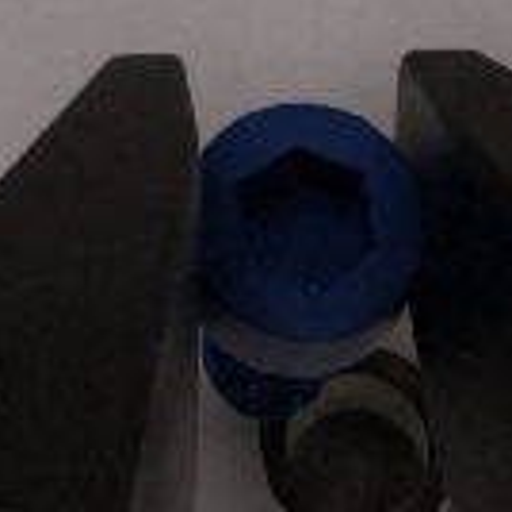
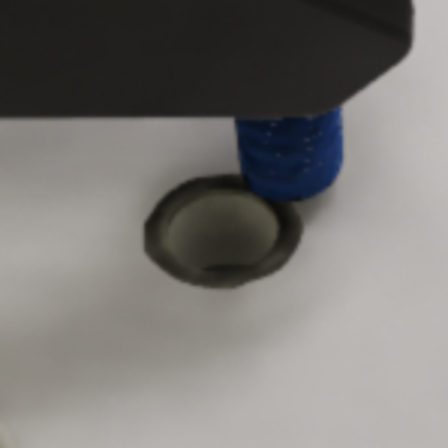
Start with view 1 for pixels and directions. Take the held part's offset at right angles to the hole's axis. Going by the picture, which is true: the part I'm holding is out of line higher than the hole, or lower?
higher
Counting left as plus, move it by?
-5.4 mm
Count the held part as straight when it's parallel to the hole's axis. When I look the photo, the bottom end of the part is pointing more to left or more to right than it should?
left
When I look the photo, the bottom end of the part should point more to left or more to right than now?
right
